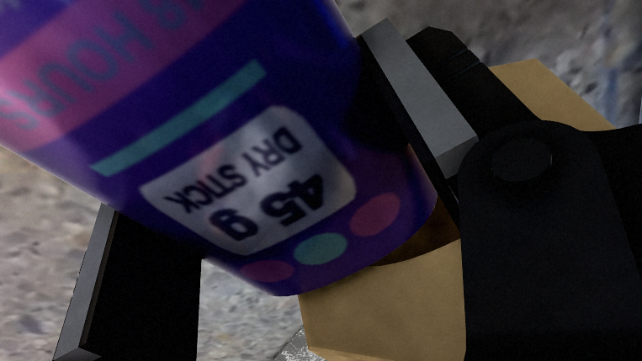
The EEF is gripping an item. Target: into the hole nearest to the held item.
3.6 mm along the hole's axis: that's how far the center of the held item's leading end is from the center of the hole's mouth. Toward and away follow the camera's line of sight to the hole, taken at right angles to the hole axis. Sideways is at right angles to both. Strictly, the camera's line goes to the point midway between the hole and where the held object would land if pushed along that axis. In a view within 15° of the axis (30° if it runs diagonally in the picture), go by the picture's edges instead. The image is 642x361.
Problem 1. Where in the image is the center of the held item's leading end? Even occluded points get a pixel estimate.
(335, 225)
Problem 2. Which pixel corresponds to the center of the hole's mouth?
(429, 192)
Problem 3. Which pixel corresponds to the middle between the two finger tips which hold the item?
(266, 155)
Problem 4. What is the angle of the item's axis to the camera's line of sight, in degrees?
38 deg
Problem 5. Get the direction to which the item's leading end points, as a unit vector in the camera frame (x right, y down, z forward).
[0.47, 0.50, 0.72]
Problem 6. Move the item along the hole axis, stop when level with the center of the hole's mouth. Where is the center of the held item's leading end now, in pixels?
(342, 232)
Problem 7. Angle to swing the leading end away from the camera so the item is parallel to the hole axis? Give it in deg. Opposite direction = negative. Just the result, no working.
-3
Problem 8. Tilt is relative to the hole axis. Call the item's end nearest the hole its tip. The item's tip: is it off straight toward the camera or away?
Away, by 3°.
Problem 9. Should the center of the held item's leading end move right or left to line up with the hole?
right
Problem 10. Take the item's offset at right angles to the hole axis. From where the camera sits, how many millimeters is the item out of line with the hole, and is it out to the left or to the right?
23 mm, to the left
